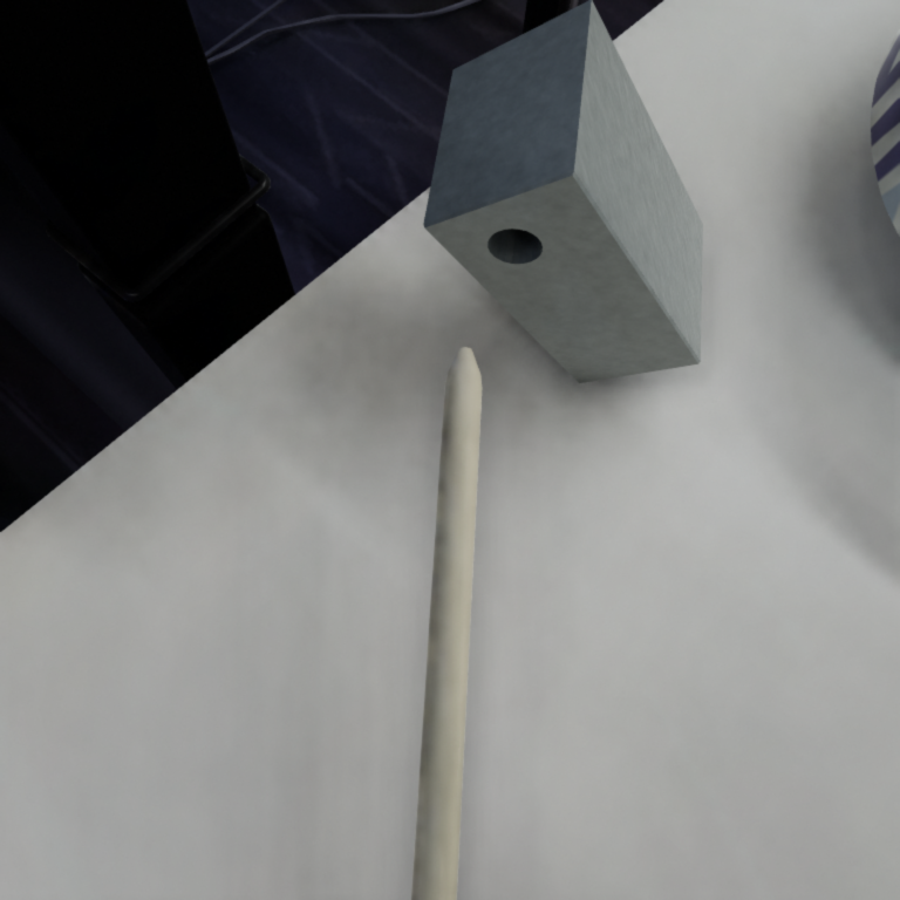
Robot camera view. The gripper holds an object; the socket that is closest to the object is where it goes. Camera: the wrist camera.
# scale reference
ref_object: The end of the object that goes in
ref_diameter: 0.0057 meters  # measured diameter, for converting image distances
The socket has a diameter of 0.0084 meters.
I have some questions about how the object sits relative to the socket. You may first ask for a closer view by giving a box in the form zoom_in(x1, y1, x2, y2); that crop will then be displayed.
zoom_in(300, 120, 690, 510)
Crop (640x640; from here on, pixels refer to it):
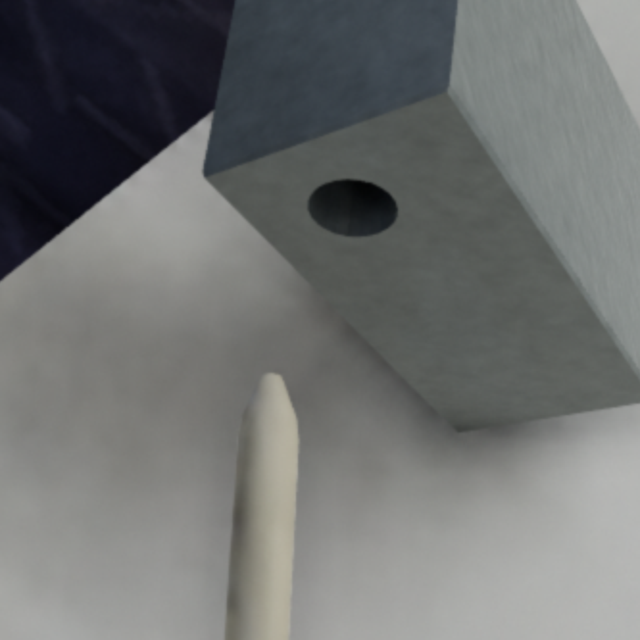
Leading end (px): [271, 377]
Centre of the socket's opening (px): [352, 209]
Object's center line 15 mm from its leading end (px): [262, 533]
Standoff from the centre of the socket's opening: 16 mm
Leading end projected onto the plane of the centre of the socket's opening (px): [294, 230]
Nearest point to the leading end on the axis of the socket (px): [332, 361]

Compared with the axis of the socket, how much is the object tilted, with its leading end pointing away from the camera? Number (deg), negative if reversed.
-6.5

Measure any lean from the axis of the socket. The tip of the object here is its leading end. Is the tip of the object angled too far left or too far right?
Too far left

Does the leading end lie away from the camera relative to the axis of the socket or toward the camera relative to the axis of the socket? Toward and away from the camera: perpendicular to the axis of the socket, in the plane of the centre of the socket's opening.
Away
